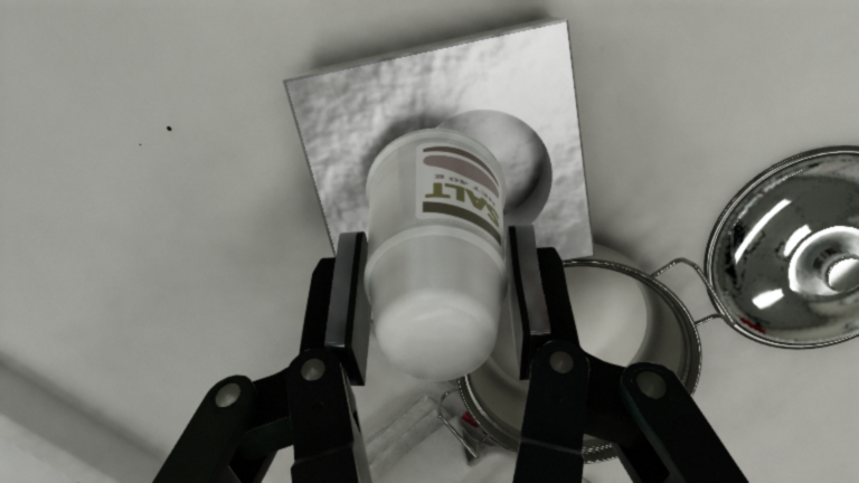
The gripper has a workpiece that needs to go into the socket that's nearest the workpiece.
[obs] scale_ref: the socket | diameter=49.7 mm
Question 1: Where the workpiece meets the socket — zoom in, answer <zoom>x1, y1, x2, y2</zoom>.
<zoom>180, 0, 630, 450</zoom>
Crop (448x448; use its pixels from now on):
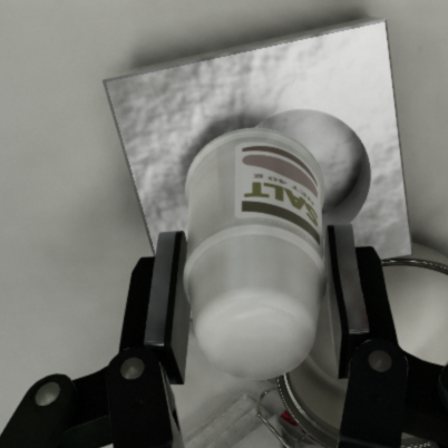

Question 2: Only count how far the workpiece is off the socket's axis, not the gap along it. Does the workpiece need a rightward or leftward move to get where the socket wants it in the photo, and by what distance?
Rightward, 15.6 mm

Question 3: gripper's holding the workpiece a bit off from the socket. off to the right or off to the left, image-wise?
to the left

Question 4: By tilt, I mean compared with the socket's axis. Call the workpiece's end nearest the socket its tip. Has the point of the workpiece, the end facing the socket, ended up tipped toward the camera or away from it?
Toward the camera

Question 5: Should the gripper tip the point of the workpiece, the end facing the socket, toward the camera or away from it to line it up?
Away from it

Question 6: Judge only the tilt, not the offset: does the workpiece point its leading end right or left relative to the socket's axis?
Left

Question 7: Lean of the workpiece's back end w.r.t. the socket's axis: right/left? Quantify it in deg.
3 degrees right
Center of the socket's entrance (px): (301, 178)
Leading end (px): (254, 191)
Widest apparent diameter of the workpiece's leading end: 139 px
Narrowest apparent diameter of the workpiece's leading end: 120 px
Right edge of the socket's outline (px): (370, 183)
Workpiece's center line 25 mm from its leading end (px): (253, 234)
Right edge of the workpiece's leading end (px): (324, 194)
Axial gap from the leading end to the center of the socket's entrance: 19.8 mm
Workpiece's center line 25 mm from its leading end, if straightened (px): (249, 217)
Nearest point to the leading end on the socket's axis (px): (302, 195)
